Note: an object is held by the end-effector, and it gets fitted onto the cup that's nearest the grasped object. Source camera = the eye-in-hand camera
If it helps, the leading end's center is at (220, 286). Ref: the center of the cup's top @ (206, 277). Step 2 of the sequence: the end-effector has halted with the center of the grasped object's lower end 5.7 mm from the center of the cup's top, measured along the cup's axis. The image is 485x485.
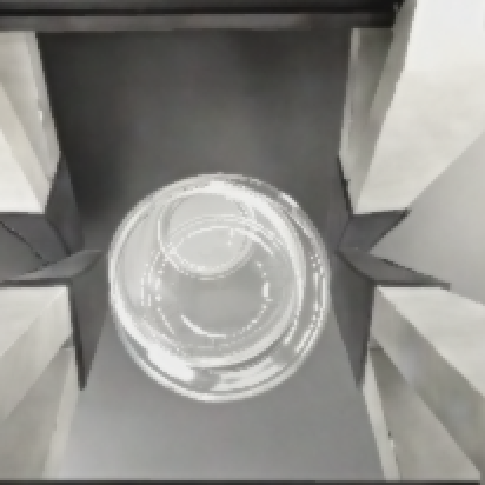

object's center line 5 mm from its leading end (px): (220, 290)
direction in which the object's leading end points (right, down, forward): [0.00, -0.01, 1.00]
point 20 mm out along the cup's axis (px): (205, 314)
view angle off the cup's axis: 21°
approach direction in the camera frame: [-0.01, -0.23, 0.97]
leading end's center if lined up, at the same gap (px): (206, 287)
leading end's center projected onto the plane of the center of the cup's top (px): (219, 277)

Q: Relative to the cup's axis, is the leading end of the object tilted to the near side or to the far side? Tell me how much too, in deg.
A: 13° to the far side

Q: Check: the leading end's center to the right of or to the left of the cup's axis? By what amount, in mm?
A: 3 mm right
